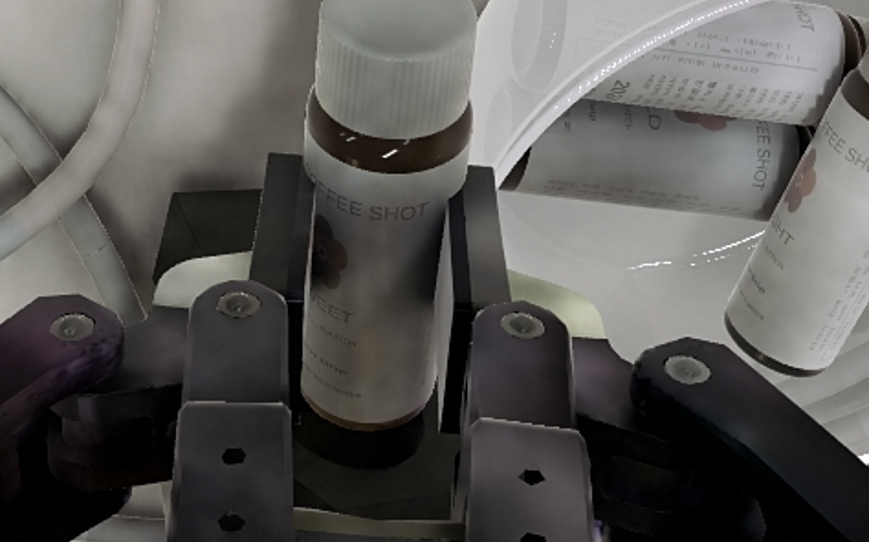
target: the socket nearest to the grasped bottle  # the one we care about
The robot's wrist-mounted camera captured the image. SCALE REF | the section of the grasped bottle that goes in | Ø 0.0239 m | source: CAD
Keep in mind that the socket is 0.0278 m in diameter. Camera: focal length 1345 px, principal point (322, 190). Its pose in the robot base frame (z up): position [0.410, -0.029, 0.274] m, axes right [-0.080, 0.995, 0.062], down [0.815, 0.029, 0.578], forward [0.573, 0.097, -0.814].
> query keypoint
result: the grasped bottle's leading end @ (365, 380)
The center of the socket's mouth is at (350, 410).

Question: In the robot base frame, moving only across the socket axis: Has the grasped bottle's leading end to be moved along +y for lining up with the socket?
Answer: yes
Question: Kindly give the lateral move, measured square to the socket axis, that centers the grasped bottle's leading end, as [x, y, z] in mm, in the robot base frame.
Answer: [0.1, 0.8, -4.3]
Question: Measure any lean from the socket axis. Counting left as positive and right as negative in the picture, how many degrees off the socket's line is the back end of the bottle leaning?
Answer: 9.3°
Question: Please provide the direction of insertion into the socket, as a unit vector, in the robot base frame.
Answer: [0.99, -0.17, 0.00]
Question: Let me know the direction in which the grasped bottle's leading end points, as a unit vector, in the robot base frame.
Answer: [0.99, 0.05, -0.14]
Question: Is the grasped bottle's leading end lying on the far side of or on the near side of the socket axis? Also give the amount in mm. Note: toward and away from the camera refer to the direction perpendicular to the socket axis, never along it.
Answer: near side, 4.3 mm
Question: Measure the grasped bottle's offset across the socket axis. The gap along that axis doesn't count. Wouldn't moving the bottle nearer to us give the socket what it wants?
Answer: No
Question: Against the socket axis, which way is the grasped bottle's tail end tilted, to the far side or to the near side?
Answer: near side
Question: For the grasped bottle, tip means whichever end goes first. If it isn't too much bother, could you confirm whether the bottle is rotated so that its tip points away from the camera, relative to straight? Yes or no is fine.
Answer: Yes
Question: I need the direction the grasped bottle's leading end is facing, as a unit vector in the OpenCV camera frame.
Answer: [-0.04, 0.73, 0.69]
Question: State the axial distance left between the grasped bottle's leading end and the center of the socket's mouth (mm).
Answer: 11.6 mm
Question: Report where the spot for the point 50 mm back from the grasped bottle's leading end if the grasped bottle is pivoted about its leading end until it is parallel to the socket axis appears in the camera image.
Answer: (452, 142)
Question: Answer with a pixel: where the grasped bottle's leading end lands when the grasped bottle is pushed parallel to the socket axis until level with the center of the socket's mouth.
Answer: (347, 427)
